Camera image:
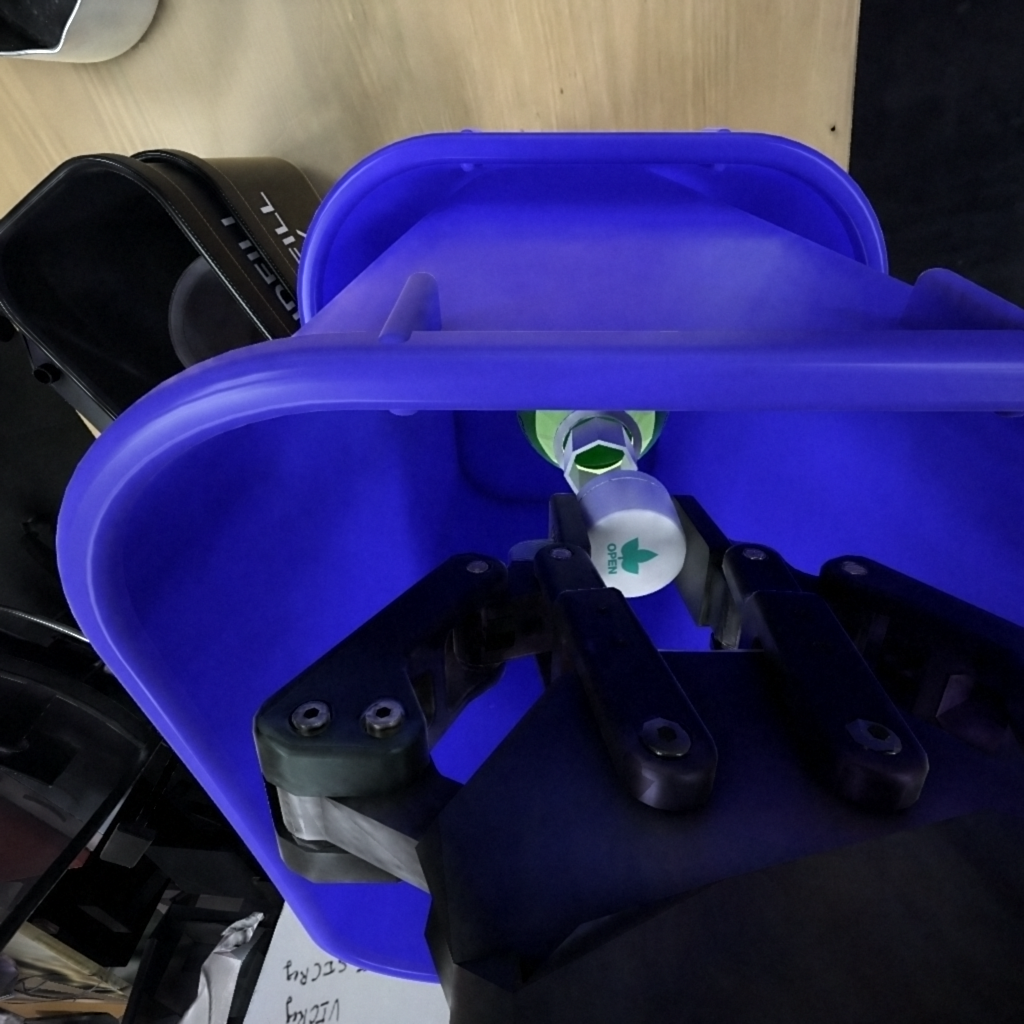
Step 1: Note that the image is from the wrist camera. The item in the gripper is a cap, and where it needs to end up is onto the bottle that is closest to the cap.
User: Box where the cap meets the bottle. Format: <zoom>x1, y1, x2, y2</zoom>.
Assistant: <zoom>540, 380, 760, 600</zoom>
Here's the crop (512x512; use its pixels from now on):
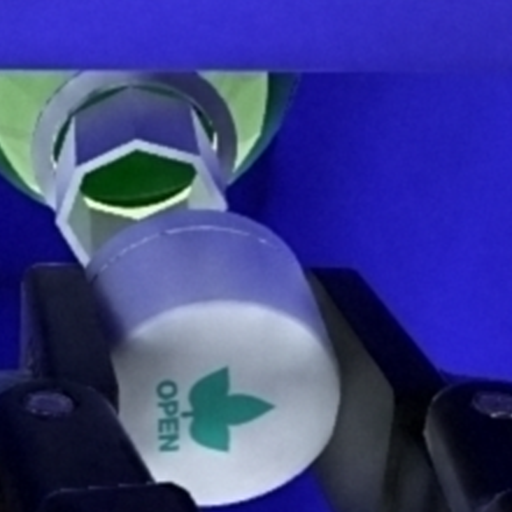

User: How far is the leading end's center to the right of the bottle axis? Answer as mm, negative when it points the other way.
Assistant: 5

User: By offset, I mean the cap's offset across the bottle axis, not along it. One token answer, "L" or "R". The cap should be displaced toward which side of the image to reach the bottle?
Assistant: L

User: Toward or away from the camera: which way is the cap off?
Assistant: Toward the camera

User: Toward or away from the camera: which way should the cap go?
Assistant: Away from the camera

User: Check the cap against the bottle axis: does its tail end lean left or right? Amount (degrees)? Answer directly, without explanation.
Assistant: Right, 3°

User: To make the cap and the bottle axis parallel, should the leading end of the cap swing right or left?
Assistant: Right

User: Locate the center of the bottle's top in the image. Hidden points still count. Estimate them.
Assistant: (140, 215)

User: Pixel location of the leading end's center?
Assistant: (187, 310)

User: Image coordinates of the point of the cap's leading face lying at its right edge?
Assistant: (306, 291)

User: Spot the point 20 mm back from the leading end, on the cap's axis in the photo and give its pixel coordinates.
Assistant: (212, 408)

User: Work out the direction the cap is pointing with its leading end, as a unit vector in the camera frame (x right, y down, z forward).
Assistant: [0.02, -0.56, 0.83]

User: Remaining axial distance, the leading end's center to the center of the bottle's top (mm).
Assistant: 29 mm

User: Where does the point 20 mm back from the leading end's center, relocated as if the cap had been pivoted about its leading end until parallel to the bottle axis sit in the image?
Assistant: (202, 410)

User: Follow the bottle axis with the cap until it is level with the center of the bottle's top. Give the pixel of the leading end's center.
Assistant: (170, 195)
